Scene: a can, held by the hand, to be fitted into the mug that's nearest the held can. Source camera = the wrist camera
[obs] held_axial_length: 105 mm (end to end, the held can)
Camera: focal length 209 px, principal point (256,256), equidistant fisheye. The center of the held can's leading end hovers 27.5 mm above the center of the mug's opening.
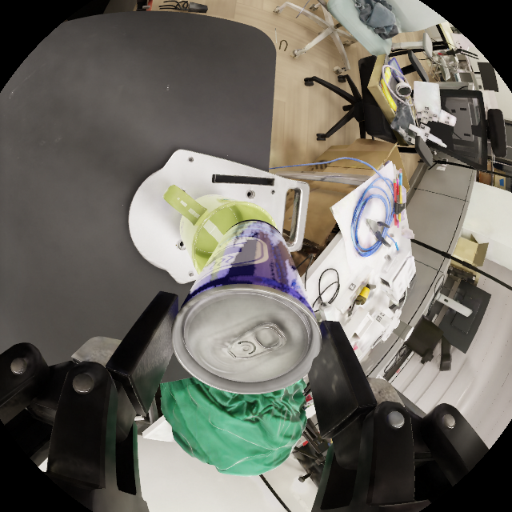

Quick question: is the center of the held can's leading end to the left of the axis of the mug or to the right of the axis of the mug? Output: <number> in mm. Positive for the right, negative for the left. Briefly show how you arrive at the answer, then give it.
Leading end at (253,252), mug at (239,249)
Gap along the axis ≈ 27.5 mm
Pushed straight in, it lands at (239,242)
Its miss has a component of 0.4 px to the right
Scale that way ≈ 1.05 px/mm
Offset = 0.4 / 1.05 = 0.4 mm
So: +0.4

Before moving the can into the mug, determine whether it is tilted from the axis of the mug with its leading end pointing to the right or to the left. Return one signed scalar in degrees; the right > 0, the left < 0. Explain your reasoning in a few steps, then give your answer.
Leading end at (253,252)
50 mm back along its center line: (250,281)
If it were straight, that would be at (290,279)
The difference has a component of 35.9 px to the left
At about 1.57 px/mm, that's 35.9 / 1.57 = 22.9 mm
Its back end leans asin(22.9 / 50) = 27° that way, so its leading end points to the right
So: +27

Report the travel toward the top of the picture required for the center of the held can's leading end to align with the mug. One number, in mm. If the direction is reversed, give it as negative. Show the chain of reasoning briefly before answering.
Leading end at (253,252), mug at (239,249)
Gap along the axis ≈ 27.5 mm
Pushed straight in, it lands at (239,242)
Its miss has a component of 7.2 px toward the top of the picture
Scale that way ≈ 1.06 px/mm
Offset = 7.2 / 1.06 = 6.8 mm
So: -6.8

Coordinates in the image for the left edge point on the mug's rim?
(195,257)

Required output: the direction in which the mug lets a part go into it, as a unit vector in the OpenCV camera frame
[-0.45, -0.34, 0.83]

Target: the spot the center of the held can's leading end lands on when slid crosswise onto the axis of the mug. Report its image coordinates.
(252,260)
